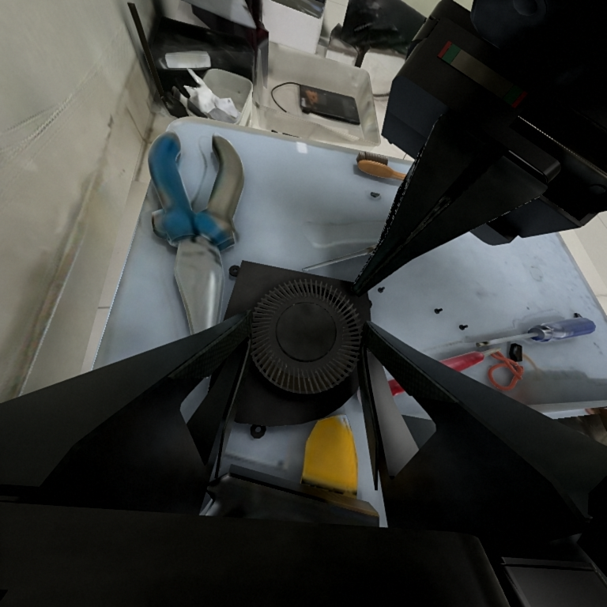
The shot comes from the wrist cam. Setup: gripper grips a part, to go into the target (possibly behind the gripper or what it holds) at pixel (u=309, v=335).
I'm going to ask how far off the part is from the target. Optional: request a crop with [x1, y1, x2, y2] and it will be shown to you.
[220, 200, 420, 400]
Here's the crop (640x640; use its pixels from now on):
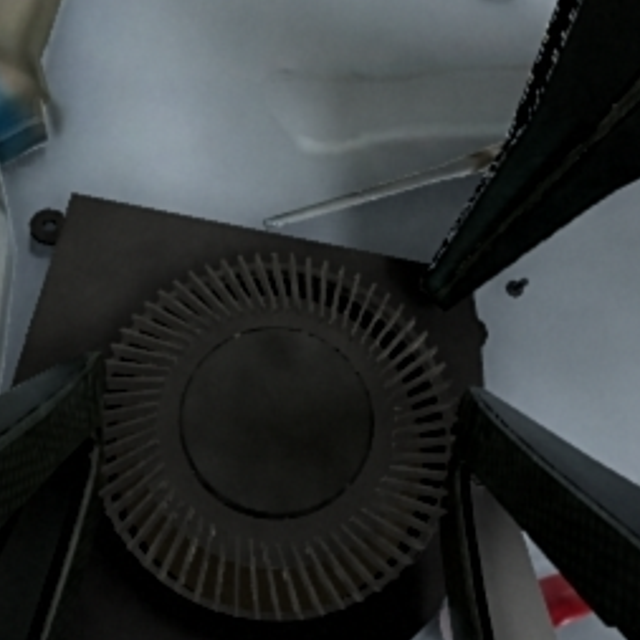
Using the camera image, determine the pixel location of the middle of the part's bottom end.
(275, 424)
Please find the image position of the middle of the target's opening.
(288, 434)
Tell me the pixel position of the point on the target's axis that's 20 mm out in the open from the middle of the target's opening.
(319, 407)
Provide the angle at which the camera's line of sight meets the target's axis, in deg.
18 deg
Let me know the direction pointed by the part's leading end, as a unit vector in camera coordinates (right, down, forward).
[-0.05, 0.38, 0.92]
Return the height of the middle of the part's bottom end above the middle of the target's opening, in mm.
8.1 mm
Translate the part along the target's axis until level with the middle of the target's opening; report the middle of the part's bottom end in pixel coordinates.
(265, 433)
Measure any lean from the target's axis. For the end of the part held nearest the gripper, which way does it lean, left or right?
left
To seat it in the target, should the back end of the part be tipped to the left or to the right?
right
